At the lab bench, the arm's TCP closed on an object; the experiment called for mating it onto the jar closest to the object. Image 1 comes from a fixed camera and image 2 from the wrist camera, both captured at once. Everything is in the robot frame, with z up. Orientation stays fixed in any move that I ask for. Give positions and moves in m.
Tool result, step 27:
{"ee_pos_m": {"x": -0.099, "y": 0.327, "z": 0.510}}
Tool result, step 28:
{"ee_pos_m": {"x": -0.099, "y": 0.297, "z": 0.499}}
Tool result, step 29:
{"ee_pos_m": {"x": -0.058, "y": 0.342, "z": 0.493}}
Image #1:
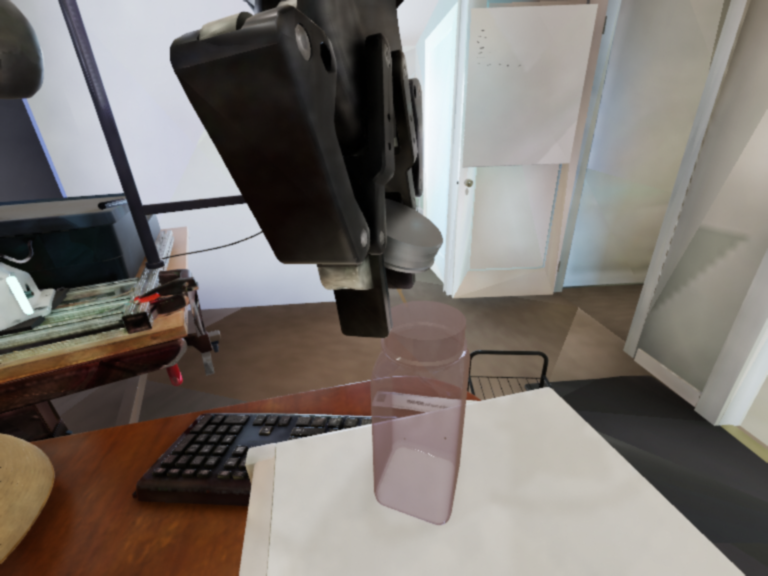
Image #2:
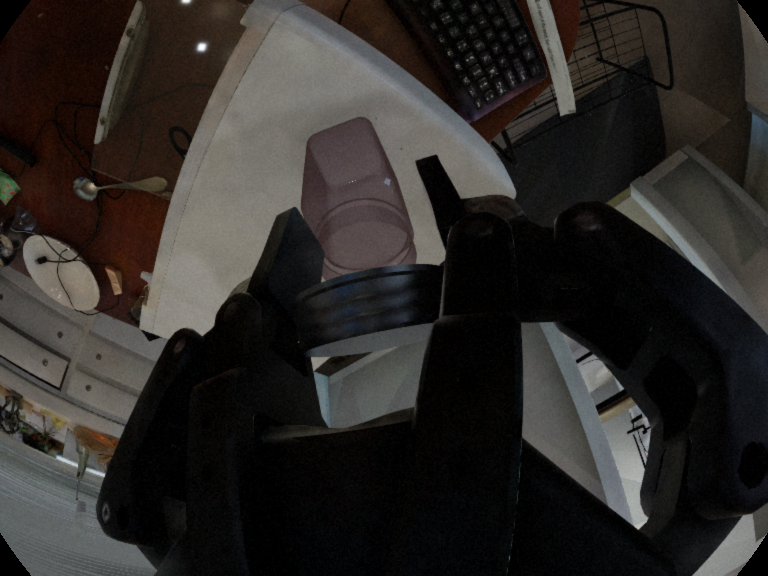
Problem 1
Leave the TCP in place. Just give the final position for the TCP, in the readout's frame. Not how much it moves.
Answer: {"x": -0.058, "y": 0.342, "z": 0.493}
